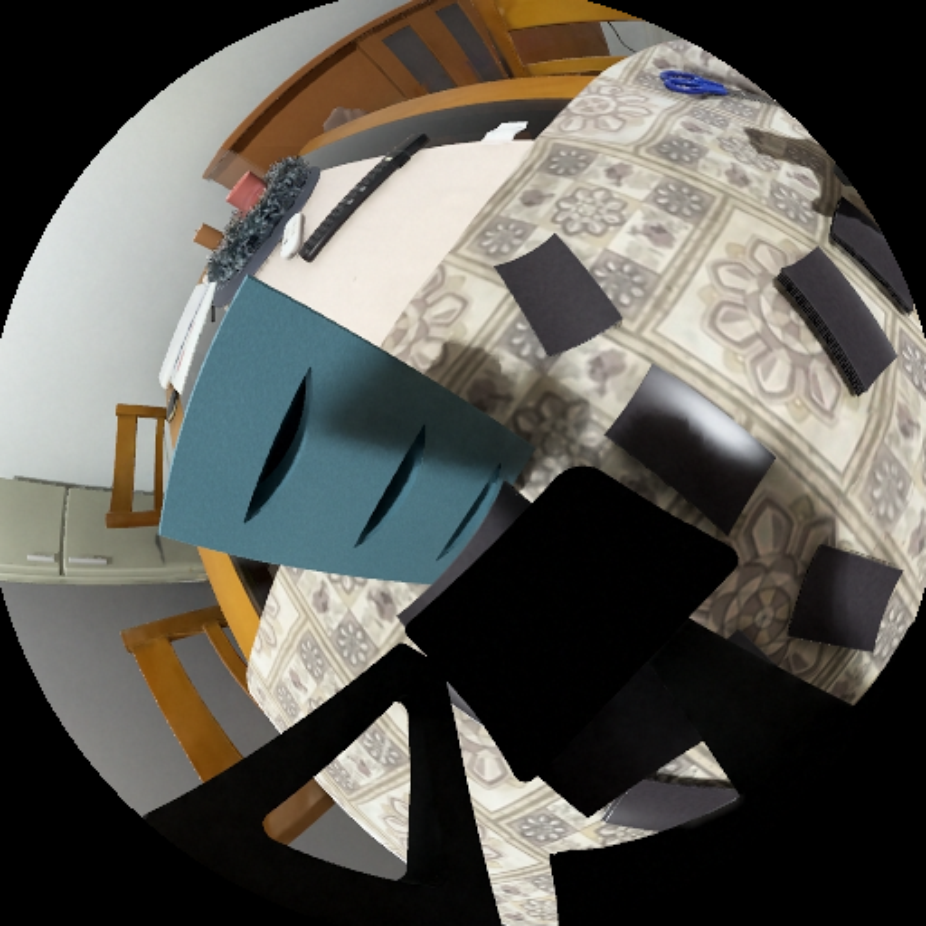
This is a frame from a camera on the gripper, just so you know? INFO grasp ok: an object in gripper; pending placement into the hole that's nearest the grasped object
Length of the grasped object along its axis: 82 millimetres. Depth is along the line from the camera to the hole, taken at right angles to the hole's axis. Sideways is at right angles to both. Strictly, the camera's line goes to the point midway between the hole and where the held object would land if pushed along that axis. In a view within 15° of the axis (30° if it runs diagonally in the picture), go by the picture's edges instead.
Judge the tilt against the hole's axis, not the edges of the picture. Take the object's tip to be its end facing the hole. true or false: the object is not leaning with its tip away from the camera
true

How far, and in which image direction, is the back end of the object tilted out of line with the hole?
3° to the right

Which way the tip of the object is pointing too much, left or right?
It points too much to the left.

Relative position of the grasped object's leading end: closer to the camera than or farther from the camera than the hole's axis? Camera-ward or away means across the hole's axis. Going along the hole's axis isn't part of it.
Closer

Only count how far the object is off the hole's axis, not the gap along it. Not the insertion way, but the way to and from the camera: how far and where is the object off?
4.3 mm too close to the camera
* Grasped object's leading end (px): [451, 556]
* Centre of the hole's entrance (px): [396, 493]
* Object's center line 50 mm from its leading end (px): [587, 698]
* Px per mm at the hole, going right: 2.8
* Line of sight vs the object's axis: 69°
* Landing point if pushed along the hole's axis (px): [395, 482]
